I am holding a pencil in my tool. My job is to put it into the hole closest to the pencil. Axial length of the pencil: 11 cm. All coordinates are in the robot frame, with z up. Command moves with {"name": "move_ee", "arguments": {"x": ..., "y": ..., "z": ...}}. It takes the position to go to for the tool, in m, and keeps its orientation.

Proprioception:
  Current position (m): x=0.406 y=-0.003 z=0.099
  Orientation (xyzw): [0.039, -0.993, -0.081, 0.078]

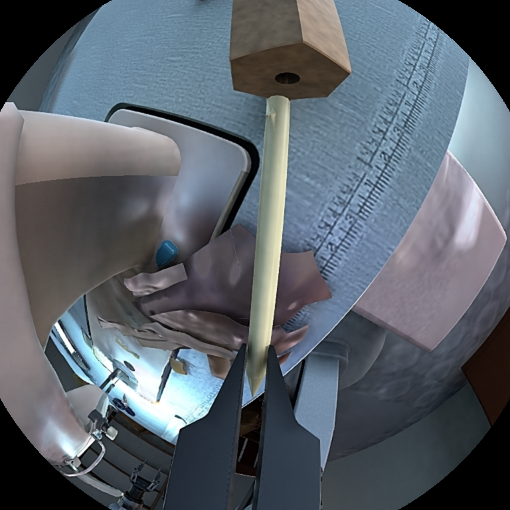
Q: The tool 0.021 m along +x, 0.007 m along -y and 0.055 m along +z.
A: {"name": "move_ee", "arguments": {"x": 0.427, "y": -0.010, "z": 0.154}}
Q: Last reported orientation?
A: [0.039, -0.993, -0.081, 0.078]
